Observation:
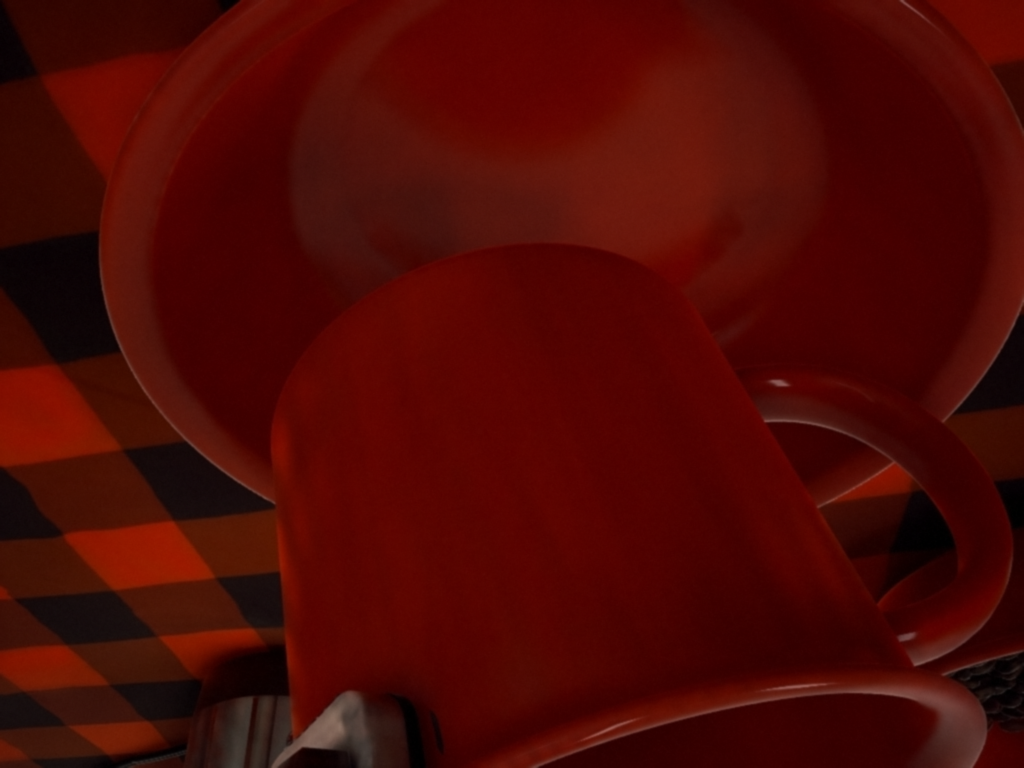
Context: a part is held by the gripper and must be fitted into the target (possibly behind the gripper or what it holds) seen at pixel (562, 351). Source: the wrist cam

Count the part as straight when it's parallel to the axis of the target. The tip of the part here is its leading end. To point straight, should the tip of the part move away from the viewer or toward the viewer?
toward
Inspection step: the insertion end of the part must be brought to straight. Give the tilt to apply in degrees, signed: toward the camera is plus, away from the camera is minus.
3.2°
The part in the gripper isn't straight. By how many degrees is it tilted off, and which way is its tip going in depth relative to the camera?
3.2°, tip away from the camera
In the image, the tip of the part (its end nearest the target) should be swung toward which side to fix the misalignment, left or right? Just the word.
right
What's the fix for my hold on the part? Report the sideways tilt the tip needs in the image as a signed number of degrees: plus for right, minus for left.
13.9°
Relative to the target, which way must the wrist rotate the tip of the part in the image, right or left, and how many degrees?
Right, 13.9 degrees
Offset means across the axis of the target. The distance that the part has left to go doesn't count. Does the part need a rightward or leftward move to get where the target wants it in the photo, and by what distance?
Rightward, 13 mm
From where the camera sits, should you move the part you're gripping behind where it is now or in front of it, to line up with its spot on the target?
In front
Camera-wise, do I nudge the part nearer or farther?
nearer
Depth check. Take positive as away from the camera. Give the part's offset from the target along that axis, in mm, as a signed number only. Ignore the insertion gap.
+3
